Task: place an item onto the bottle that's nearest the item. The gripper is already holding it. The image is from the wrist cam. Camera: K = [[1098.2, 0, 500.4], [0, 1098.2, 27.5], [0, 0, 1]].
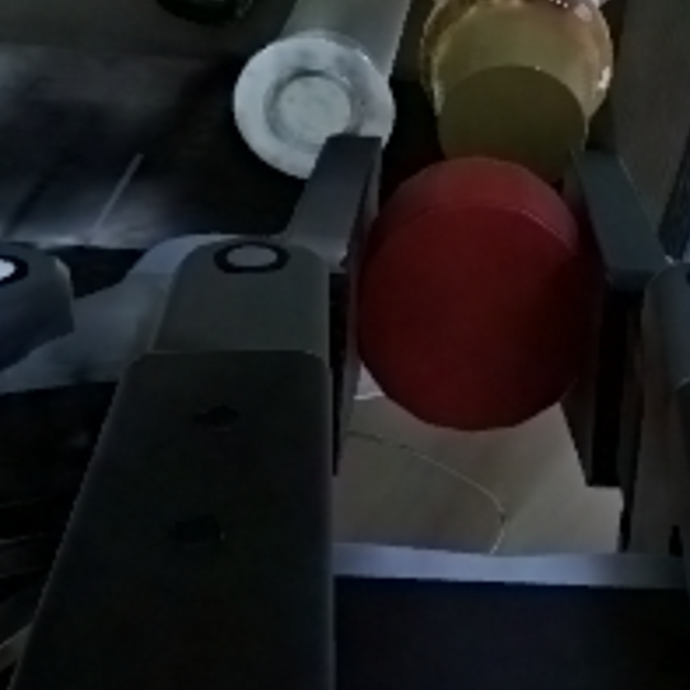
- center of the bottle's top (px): [511, 130]
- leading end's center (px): [474, 259]
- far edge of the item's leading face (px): [469, 359]
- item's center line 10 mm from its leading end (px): [475, 300]
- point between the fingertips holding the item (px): [469, 225]
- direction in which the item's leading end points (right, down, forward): [-0.03, -0.20, 0.98]
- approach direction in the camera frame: [0.03, -0.41, 0.91]
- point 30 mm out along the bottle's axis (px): [504, 285]
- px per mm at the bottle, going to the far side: 7.2
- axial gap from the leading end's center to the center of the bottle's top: 17.1 mm
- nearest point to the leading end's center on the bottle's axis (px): [507, 210]
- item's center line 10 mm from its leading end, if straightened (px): [469, 319]
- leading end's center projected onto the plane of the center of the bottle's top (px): [482, 176]

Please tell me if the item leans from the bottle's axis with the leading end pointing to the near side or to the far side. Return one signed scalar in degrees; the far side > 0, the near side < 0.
13

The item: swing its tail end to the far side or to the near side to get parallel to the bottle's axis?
far side

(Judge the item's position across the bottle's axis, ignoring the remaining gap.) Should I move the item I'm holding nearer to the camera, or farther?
I should move it nearer.

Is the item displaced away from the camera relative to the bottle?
Yes
